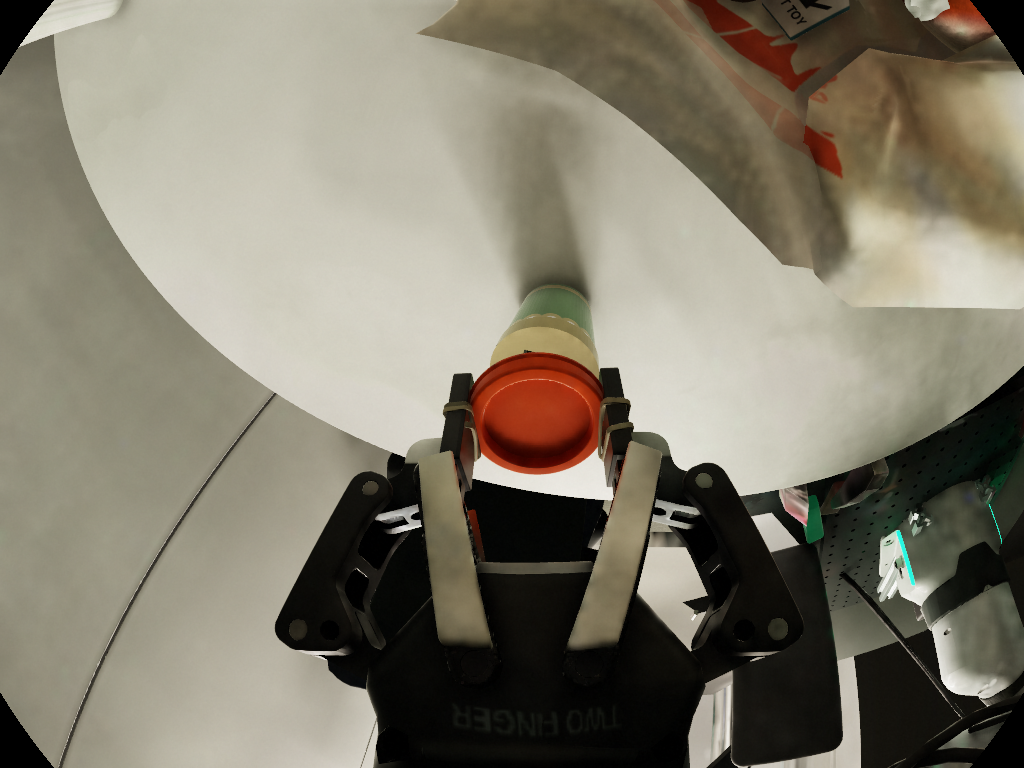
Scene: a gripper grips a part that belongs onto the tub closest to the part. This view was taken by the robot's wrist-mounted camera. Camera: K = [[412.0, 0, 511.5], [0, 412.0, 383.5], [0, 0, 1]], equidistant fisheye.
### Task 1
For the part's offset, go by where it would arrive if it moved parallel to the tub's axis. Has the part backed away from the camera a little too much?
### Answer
No
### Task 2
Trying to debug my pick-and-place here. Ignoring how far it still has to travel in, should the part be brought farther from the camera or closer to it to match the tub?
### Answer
Farther
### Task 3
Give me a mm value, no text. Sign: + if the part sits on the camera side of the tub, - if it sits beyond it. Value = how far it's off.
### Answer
3
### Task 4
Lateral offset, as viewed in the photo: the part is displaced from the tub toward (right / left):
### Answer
Right
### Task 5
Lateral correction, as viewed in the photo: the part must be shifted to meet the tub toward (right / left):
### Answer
Left
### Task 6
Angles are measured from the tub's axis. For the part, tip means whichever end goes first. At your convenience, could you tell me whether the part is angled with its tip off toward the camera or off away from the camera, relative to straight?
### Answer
Away
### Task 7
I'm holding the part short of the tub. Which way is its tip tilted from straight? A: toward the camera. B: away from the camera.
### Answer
B
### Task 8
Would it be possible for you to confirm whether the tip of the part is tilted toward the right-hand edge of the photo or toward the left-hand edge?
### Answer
It is tilted toward the left-hand edge.
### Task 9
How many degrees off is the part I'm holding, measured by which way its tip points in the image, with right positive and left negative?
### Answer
-7.7°
